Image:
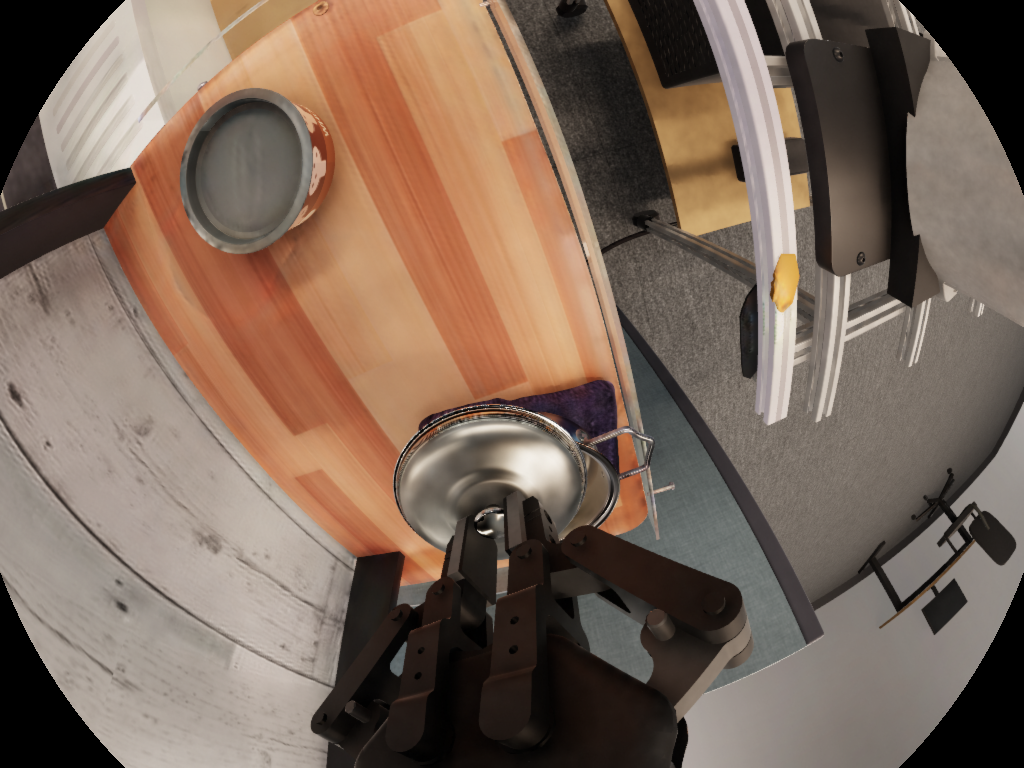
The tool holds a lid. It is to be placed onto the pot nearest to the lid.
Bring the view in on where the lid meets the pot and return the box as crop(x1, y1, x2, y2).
crop(220, 200, 730, 710)
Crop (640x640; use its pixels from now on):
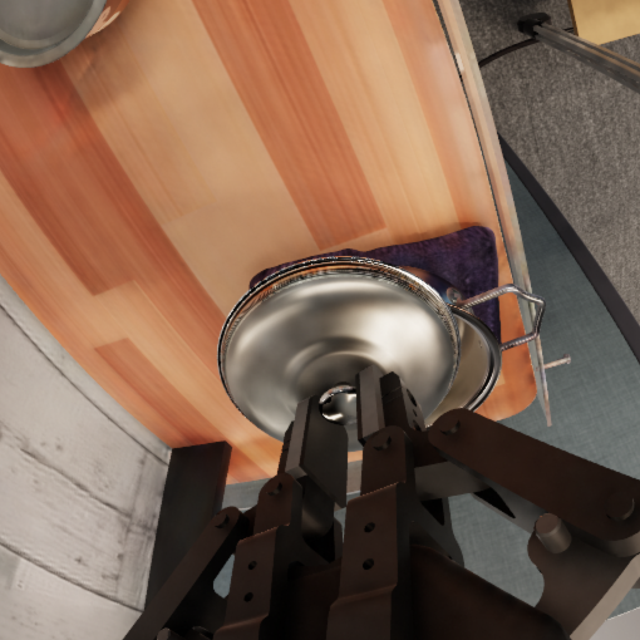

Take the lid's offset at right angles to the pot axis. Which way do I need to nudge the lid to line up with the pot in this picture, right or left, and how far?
Right, 17.7 mm

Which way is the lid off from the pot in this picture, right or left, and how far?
Left, 17.7 mm

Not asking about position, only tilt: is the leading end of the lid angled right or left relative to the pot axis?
Left

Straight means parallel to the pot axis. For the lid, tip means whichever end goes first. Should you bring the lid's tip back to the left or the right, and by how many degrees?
The right, 2.7°

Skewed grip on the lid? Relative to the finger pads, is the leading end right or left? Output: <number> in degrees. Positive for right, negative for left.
-0.4

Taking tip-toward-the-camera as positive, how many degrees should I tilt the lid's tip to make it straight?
10.6 degrees

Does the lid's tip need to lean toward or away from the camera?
It needs to lean toward the camera.

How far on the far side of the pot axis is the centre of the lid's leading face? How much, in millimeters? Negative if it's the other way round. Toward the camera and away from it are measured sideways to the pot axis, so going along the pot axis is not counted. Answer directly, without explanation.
-24.8

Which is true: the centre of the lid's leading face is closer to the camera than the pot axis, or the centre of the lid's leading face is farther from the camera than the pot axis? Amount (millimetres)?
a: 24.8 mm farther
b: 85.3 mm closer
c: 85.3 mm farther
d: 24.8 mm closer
d
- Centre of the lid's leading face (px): (340, 367)
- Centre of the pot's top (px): (387, 381)
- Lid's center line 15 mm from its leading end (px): (343, 394)
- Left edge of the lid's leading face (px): (220, 376)
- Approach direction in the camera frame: [-0.07, -0.54, 0.84]
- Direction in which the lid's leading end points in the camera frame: [-0.10, -0.37, 0.92]
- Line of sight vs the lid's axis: 38.7°
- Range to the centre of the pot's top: 20.2 cm
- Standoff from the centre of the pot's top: 10.9 mm
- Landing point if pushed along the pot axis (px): (339, 345)
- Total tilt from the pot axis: 11.0°
